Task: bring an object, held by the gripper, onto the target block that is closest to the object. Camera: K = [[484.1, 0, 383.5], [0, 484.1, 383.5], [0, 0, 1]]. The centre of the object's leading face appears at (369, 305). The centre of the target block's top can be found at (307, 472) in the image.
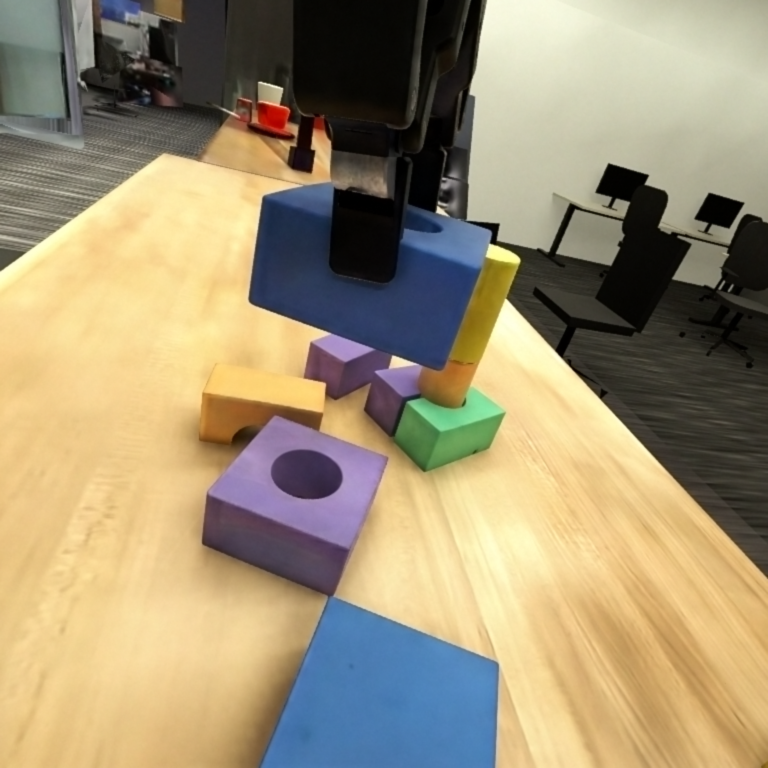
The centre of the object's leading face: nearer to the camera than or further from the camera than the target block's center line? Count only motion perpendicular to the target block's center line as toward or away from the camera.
Nearer

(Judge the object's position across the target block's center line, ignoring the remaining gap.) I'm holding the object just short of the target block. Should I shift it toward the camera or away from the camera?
I should shift it away from the camera.

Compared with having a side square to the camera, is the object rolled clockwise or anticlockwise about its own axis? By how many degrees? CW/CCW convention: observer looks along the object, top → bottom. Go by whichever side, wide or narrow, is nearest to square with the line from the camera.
Clockwise, 10.5°
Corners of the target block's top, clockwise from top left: (274, 413), (390, 455), (351, 550), (204, 492)
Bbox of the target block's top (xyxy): [204, 413, 390, 550]
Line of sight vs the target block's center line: 48.0°
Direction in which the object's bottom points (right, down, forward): [-0.25, 0.83, 0.49]

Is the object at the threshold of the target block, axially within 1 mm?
No
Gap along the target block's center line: 105 mm
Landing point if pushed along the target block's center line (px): (323, 486)
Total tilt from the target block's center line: 0.5°
